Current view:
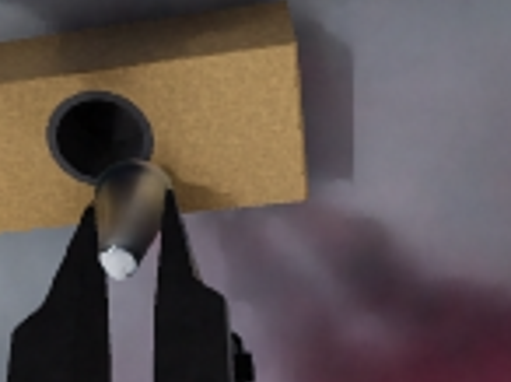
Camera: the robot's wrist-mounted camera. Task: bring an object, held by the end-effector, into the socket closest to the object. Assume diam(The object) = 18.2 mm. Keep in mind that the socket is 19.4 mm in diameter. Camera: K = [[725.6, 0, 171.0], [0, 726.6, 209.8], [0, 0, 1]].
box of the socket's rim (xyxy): [56, 99, 143, 178]
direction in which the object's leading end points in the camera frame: [0.07, -0.47, 0.88]
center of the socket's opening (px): (100, 140)
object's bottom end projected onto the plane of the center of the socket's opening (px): (135, 189)
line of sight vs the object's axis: 28°
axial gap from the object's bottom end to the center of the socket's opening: 2 mm

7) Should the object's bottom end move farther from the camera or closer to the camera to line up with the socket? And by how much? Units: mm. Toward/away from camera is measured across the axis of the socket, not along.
closer, 10 mm

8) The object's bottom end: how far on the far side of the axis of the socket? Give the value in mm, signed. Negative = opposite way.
10
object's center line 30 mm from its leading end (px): (117, 266)
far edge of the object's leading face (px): (126, 228)
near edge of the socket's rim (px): (108, 101)
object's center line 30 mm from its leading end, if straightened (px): (119, 277)
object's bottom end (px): (134, 195)
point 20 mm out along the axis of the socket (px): (85, 187)

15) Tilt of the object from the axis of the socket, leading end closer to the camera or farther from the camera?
farther

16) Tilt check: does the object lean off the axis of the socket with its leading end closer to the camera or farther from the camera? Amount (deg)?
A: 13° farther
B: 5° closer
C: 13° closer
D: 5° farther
D
